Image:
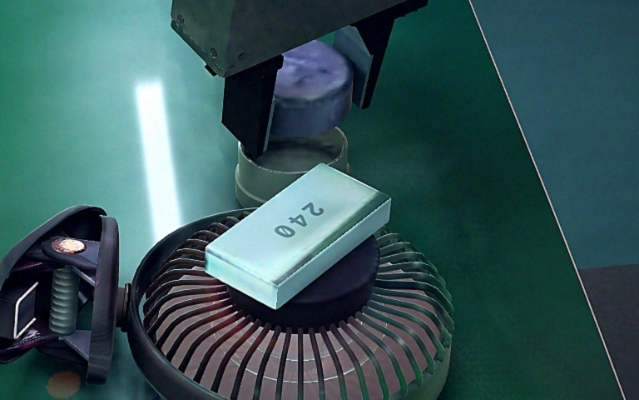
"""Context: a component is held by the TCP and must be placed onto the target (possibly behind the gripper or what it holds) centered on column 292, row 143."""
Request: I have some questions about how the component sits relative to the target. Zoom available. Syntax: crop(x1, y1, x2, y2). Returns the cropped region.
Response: crop(200, 50, 390, 240)
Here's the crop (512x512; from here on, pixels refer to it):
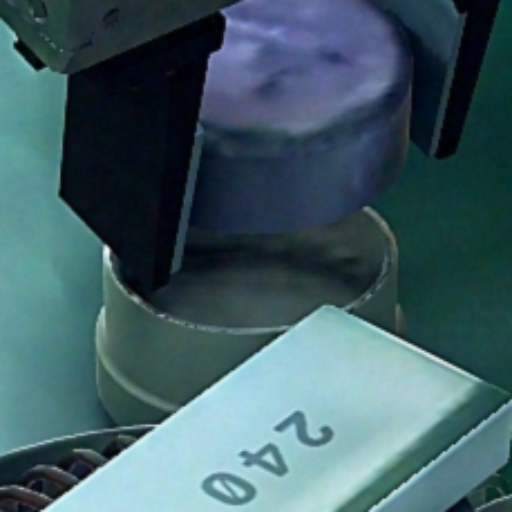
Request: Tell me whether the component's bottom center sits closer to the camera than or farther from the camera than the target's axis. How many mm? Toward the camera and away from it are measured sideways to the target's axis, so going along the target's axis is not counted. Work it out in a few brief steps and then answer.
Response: Bottom at (248, 137), target at (250, 253)
Gap along the axis ≈ 28.8 mm
Pushed straight on, it lands at (249, 262)
Its miss has a component of 8.8 px closer to the camera
Scale that way ≈ 2.8 px/mm
Offset = 8.8 / 2.8 = 3.1 mm
Final answer: Closer, 3.1 mm
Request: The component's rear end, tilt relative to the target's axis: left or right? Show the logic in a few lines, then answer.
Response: Bottom at (248, 137)
20 mm back along its center line: (252, 52)
If it were straight, that would be at (247, 49)
The difference has a component of 4.2 px right
At about 5.2 px/mm, that's 4.2 / 5.2 = 0.8 mm
Its rear end leans asin(0.8 / 20) = 2° that way, so its bottom points left
Final answer: Right
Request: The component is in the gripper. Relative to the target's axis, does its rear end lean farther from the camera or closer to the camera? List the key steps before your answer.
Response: If it were straight, the component would be seen about 58° from end-on
It's seen about 54° from end-on
Its rear end leans 58 - 54 = 4° closer to the camera, so its bottom points farther from the camera
Final answer: Closer
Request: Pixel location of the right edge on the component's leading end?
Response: (408, 141)
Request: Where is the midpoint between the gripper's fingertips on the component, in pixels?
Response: (259, 170)
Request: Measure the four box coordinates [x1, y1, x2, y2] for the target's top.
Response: [104, 174, 396, 335]
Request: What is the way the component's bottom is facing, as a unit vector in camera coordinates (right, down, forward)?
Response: [-0.04, 0.78, 0.62]
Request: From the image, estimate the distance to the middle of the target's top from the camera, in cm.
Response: 117.3 cm
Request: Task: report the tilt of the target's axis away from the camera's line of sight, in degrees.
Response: 57°
